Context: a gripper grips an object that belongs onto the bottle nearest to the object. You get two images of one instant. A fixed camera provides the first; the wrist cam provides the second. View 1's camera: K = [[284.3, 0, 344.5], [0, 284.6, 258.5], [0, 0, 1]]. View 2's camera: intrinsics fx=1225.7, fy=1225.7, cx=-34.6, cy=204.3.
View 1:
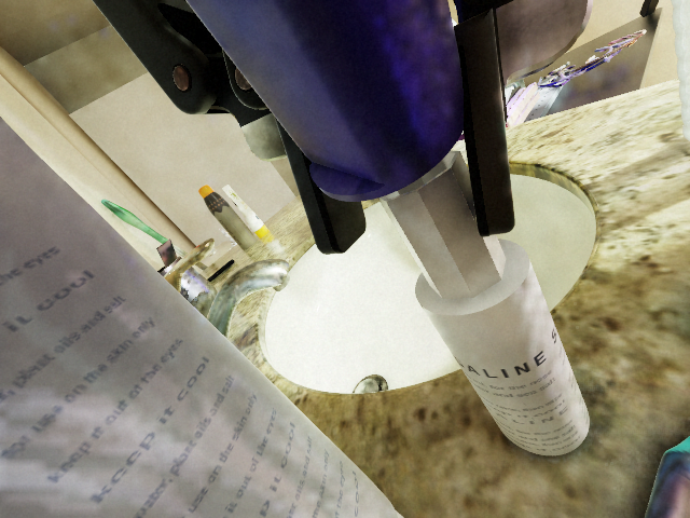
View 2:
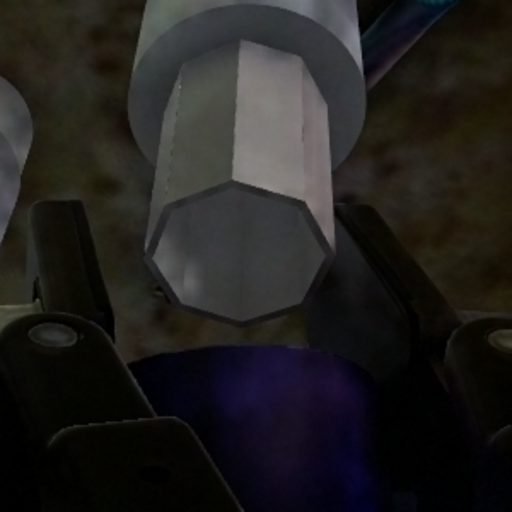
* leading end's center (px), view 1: (382, 137)
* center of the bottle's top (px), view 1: (415, 174)
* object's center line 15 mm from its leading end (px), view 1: (350, 72)
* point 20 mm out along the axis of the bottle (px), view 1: (378, 102)
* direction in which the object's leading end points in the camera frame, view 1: [0.48, 0.46, 0.75]
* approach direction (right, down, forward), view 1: [0.54, 0.74, 0.39]
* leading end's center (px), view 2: (226, 397)
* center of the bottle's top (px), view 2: (238, 257)
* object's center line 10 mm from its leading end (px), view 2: (234, 477)
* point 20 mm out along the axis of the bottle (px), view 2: (233, 365)
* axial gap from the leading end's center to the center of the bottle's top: 14.2 mm
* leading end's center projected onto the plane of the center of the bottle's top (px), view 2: (230, 321)
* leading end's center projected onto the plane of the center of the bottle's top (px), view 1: (411, 191)
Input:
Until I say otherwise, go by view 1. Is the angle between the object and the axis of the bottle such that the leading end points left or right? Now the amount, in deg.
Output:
left, 2°
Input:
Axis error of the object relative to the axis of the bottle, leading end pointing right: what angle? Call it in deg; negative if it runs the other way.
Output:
-2
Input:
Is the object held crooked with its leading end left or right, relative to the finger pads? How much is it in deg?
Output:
right, 1°
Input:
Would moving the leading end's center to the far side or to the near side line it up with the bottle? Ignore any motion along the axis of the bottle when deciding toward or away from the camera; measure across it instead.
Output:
far side
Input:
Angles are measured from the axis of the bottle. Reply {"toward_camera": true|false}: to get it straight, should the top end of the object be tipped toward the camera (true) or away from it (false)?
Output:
{"toward_camera": false}
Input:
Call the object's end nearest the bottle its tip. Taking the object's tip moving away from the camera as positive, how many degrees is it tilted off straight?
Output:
27°
